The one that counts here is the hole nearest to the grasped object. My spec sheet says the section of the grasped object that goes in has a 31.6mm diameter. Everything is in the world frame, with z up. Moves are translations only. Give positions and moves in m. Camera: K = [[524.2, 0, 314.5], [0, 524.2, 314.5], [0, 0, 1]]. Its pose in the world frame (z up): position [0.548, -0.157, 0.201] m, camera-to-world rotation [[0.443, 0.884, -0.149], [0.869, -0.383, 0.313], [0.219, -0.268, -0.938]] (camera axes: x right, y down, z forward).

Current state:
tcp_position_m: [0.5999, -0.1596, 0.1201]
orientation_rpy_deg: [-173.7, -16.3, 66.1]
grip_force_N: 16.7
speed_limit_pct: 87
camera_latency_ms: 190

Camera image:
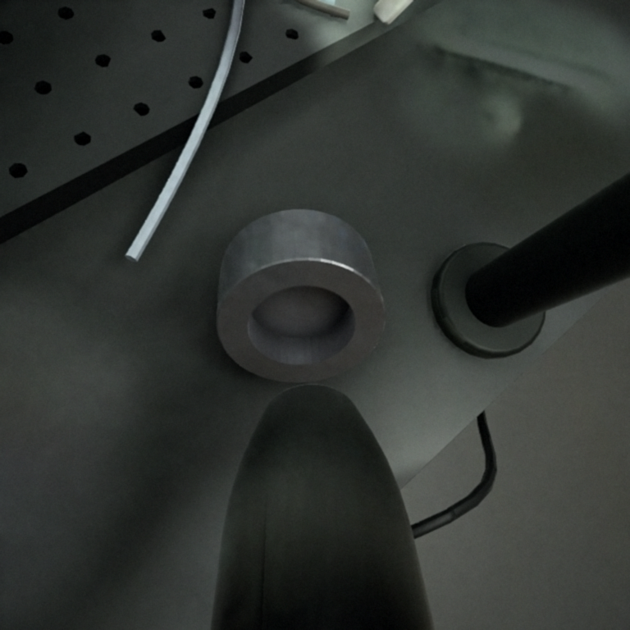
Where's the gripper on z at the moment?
0.1201 m

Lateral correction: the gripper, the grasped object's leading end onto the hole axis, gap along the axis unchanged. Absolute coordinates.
[0.5999, -0.1597, 0.1201]

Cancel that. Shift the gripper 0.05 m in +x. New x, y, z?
[0.6499, -0.1596, 0.1201]
